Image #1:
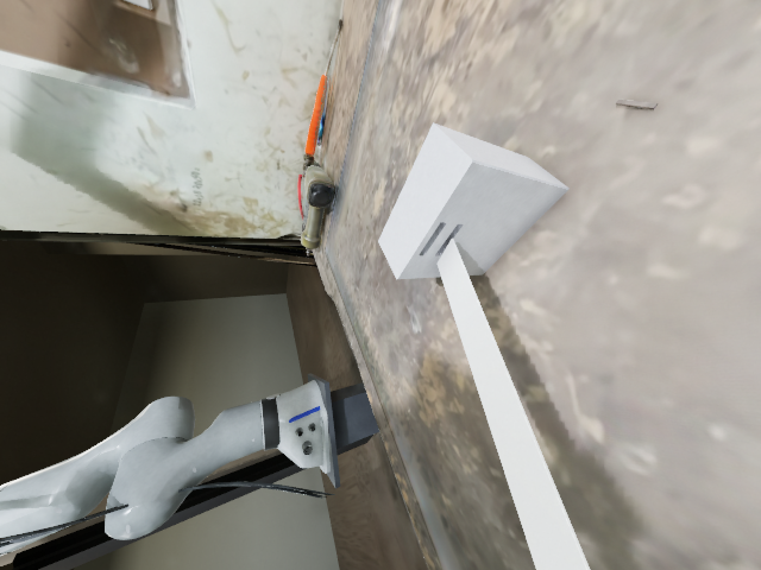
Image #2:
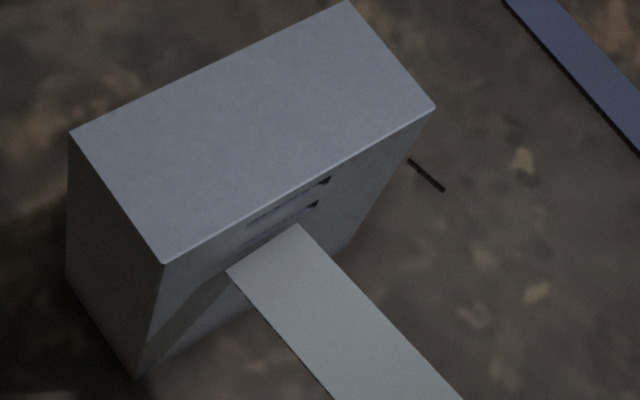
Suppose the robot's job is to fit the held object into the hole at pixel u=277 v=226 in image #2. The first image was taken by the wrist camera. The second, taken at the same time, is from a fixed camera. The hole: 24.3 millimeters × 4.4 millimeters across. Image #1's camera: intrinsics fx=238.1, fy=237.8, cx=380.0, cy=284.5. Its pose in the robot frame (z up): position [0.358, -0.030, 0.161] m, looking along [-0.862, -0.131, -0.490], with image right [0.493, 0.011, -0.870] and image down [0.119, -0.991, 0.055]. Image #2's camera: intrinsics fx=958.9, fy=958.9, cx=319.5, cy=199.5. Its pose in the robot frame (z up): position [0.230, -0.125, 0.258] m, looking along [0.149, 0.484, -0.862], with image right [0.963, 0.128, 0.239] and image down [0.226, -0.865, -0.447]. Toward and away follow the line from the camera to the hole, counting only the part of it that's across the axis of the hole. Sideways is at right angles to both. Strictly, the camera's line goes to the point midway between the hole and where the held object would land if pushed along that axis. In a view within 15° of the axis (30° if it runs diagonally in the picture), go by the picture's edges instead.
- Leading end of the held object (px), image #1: [444, 251]
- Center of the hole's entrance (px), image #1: [448, 241]
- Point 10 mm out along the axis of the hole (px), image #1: [457, 253]
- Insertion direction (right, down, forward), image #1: [-0.34, -0.78, 0.52]
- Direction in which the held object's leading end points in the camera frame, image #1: [-0.09, -0.78, 0.62]
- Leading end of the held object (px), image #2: [261, 247]
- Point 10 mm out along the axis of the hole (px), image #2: [302, 259]
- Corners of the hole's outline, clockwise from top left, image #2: [237, 247], [319, 198], [315, 206], [234, 255]
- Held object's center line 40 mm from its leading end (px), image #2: [372, 370]
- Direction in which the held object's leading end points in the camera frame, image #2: [-0.62, -0.63, 0.47]
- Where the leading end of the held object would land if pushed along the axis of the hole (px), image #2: [255, 239]
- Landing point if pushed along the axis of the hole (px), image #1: [442, 249]
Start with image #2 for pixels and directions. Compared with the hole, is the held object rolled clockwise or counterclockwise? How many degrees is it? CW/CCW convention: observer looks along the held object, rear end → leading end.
Counterclockwise, 8.5°
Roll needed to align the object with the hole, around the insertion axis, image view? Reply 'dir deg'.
cw 8.5
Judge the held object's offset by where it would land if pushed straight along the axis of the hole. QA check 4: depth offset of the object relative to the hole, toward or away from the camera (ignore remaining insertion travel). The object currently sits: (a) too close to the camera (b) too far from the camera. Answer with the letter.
a
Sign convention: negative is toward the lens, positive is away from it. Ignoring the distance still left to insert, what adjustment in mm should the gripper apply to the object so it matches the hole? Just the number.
2.2
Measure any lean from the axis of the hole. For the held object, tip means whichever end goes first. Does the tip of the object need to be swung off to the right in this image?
Yes.
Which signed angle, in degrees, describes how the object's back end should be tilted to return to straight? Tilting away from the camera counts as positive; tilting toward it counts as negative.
+14.8°
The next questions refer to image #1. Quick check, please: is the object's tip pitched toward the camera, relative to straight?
No
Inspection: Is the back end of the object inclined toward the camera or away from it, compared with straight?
The back end is inclined 12.5° toward the camera.
